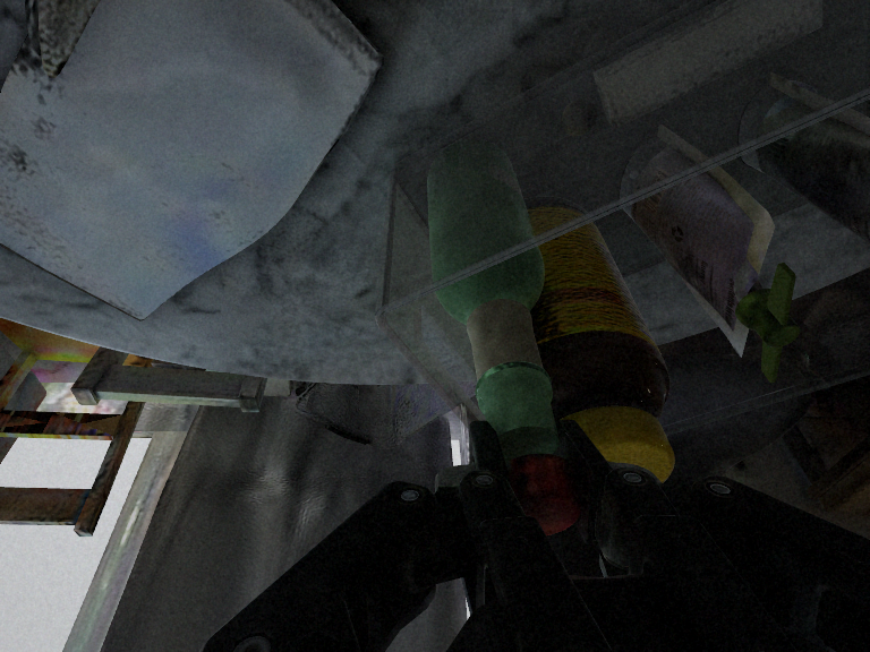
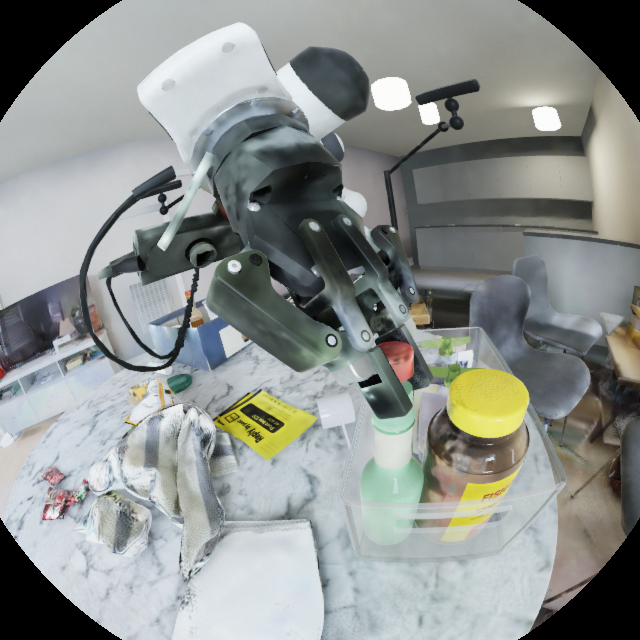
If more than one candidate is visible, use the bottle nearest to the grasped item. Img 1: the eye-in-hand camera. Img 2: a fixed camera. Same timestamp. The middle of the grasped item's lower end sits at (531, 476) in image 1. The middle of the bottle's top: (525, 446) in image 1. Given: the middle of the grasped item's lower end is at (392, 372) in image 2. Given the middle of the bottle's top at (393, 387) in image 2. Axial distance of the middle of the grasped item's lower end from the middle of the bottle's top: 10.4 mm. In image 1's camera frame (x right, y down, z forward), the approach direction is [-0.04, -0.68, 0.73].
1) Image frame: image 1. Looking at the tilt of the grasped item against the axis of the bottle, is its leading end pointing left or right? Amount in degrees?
Left, 1°

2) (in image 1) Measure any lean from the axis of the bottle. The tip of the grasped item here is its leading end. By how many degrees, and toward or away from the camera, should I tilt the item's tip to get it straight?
2 degrees, toward the camera.

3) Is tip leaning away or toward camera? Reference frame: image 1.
away

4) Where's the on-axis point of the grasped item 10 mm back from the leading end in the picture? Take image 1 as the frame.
(538, 507)

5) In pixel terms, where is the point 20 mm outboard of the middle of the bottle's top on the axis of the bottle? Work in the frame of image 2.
(392, 356)

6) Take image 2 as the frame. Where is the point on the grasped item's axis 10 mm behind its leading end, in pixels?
(391, 355)

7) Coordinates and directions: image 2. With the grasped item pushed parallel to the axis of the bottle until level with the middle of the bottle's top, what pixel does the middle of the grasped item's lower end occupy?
(393, 387)

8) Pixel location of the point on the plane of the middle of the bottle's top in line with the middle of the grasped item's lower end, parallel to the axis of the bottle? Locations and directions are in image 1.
(525, 446)
